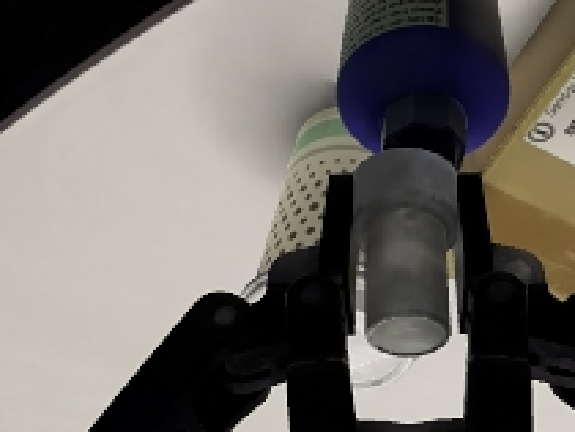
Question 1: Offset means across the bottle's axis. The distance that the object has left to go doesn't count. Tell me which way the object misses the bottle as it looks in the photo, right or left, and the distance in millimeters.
Left, 5 millimeters
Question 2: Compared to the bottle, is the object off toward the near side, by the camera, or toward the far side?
Toward the far side, 3 mm.
